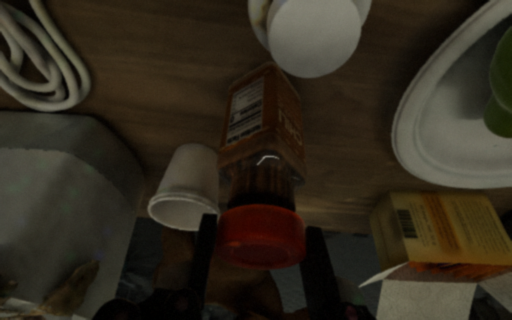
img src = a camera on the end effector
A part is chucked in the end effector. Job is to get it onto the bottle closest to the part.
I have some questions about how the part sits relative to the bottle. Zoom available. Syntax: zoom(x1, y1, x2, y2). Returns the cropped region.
zoom(200, 150, 350, 300)
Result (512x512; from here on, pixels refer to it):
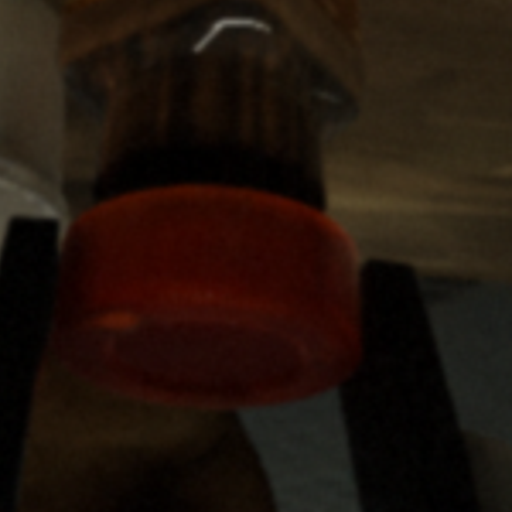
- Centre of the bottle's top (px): (209, 203)
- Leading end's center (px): (208, 259)
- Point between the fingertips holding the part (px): (204, 263)
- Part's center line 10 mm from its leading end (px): (206, 324)
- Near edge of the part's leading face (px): (211, 184)
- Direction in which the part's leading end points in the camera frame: [0.04, -0.77, 0.63]
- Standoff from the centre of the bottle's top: 10.3 mm
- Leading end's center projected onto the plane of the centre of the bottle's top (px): (210, 198)

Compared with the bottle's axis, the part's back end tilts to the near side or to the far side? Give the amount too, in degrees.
0°

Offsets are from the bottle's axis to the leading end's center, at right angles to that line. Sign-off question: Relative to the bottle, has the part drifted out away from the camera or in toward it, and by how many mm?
In toward the camera, 1.7 mm

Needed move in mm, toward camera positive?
-1.7 mm
